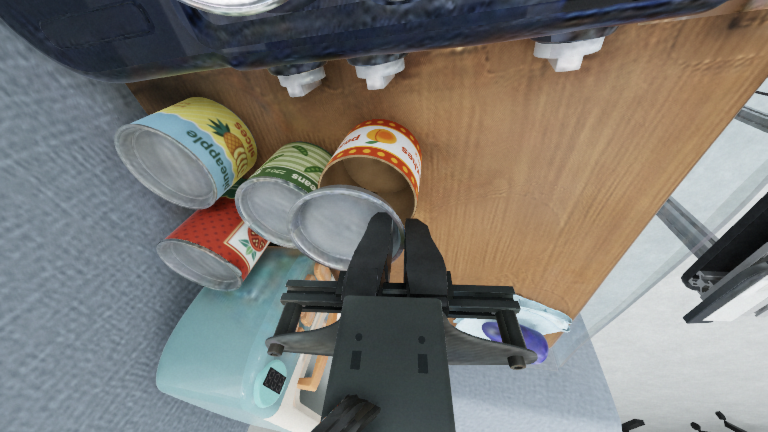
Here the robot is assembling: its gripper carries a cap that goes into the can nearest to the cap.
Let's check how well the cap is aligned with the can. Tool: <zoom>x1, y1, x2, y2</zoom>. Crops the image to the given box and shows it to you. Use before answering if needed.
<zoom>250, 70, 450, 270</zoom>
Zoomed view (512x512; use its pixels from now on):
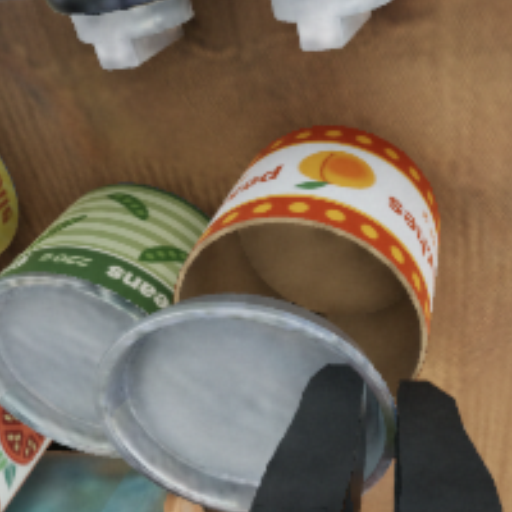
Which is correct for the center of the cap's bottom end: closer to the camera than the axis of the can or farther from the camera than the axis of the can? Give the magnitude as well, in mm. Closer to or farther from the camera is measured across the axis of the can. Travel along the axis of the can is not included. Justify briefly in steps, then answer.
Leading end at (253,400), can at (298,333)
Gap along the axis ≈ 24.2 mm
Pushed straight in, it lands at (279,335)
Its miss has a component of 8.5 px farther from the camera
Scale that way ≈ 2.94 px/mm
Offset = 8.5 / 2.94 = 2.9 mm
=> 2.9 mm farther
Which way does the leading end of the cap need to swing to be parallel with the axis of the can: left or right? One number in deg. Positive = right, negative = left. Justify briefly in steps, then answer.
Leading end at (253,400)
10 mm back along its center line: (245,432)
If it were straight, that would be at (241,432)
The difference has a component of 4.0 px right
At about 4.62 px/mm, that's 4.0 / 4.62 = 0.9 mm
Its tail end leans asin(0.9 / 10) = 5° that way, so its leading end points left
=> +5
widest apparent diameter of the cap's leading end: 268 px
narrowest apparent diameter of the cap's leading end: 183 px
